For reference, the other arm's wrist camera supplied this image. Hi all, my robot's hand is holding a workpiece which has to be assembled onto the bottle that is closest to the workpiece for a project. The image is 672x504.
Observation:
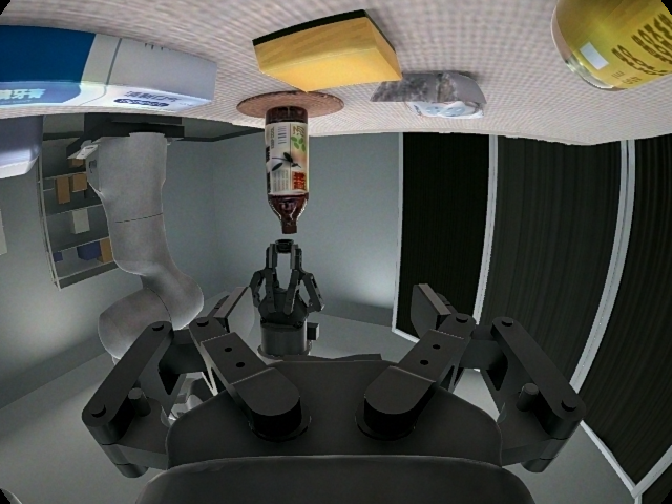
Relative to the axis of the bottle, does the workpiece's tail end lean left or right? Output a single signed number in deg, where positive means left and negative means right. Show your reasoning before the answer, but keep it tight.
Leading end at (284, 241)
10 mm back along its center line: (284, 247)
If it were straight, that would be at (284, 247)
The difference has a component of 0.1 px left
At about 0.63 px/mm, that's 0.1 / 0.63 = 0.2 mm
Its tail end leans asin(0.2 / 10) = 1° that way, so its leading end points right
So: 1
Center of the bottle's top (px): (289, 232)
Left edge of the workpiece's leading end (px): (274, 241)
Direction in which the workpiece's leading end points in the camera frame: [0.00, -0.97, -0.25]
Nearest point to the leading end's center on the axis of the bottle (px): (289, 241)
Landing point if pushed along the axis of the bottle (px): (283, 232)
